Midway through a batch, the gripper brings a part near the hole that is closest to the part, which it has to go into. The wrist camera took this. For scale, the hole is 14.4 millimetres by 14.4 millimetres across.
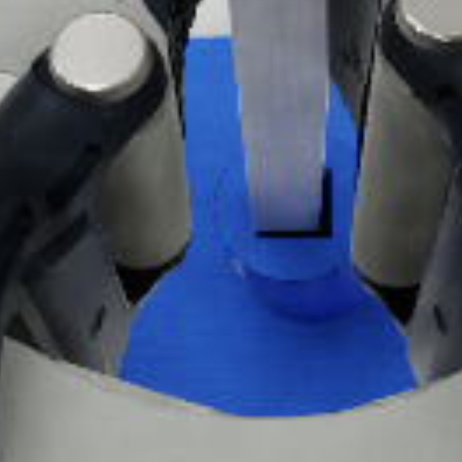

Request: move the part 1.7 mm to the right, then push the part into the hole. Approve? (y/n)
No. Tilt the part's rear end 5° to the left and 4° away from the viewer, pivoting on its lower end. Turn it 2° clockwise, as seen from its rear end. Then make that move, and guide it straight in.
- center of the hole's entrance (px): (295, 203)
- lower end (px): (285, 200)
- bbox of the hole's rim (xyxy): [259, 171, 330, 236]
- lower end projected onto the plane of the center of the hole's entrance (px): (286, 204)
